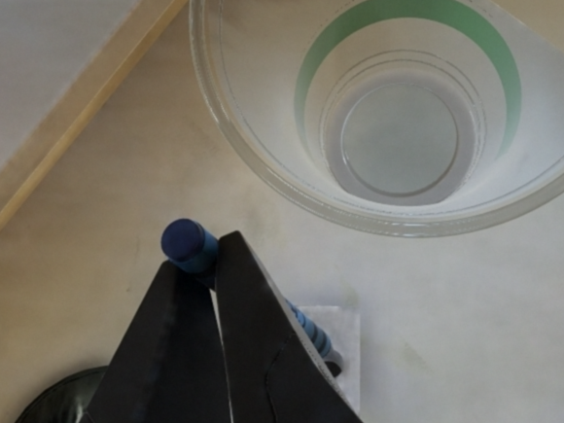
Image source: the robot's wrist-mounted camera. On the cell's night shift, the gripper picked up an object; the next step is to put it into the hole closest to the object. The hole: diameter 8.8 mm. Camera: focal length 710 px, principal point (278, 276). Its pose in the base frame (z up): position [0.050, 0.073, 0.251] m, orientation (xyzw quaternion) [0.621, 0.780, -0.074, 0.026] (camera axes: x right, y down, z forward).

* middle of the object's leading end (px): (329, 355)
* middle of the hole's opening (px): (328, 363)
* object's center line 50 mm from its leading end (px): (260, 300)
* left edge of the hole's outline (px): (312, 363)
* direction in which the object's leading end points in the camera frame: [0.36, 0.32, 0.88]
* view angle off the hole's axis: 15 deg
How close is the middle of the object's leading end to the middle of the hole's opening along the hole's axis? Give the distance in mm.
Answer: Can't tell exactly when looking along the axis: roughly 0 to 18 mm. A look from the side would settle it.
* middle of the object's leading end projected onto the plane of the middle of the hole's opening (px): (329, 364)
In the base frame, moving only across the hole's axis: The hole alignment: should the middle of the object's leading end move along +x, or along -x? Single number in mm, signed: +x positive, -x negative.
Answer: -0.1
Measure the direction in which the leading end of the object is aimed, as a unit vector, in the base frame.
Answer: [0.19, 0.28, -0.94]
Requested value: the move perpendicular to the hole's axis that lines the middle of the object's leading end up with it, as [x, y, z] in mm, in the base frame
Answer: [-0.1, -0.4, 0.0]
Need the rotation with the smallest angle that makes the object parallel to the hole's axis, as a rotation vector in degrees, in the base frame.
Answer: [-16, -6, -5]
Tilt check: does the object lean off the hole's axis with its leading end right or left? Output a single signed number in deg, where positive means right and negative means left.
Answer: 18
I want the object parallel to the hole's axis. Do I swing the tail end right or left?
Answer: right
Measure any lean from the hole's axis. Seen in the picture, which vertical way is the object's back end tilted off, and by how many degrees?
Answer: Down, 2°
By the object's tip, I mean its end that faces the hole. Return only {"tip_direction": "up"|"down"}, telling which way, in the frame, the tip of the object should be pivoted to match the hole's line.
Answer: {"tip_direction": "down"}
